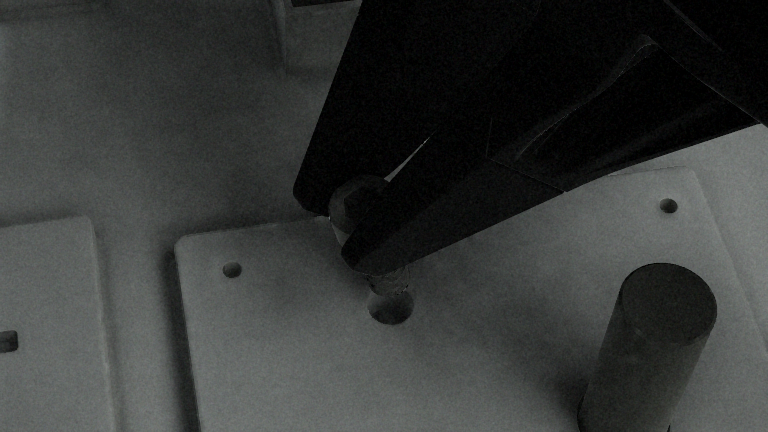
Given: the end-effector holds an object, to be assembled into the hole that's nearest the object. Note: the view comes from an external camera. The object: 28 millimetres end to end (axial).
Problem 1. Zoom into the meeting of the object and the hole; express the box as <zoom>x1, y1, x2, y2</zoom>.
<zoom>330, 250, 450, 370</zoom>
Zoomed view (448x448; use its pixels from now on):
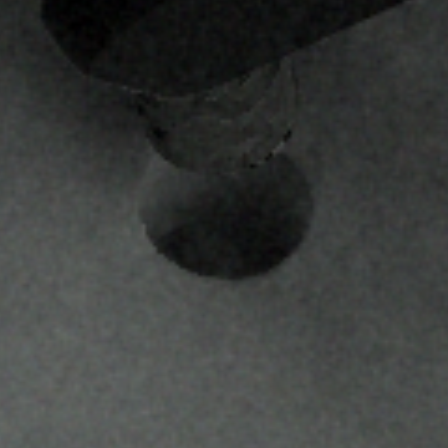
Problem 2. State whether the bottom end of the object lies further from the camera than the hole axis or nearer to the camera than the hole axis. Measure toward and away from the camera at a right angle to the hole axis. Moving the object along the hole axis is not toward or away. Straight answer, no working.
further
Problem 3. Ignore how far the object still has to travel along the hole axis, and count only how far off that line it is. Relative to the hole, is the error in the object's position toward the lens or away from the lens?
Away from the lens
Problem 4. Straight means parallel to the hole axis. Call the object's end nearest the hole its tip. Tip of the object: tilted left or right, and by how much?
Right by 12°
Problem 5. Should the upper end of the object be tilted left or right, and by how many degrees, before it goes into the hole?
Right, 12 degrees
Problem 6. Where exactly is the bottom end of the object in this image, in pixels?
(223, 110)
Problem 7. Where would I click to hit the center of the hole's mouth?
(224, 202)
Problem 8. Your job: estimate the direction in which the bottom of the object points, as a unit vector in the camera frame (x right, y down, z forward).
[0.17, 0.50, 0.85]
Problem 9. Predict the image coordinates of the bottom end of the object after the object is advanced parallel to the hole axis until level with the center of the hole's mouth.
(217, 174)
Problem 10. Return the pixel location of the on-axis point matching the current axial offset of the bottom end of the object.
(230, 139)
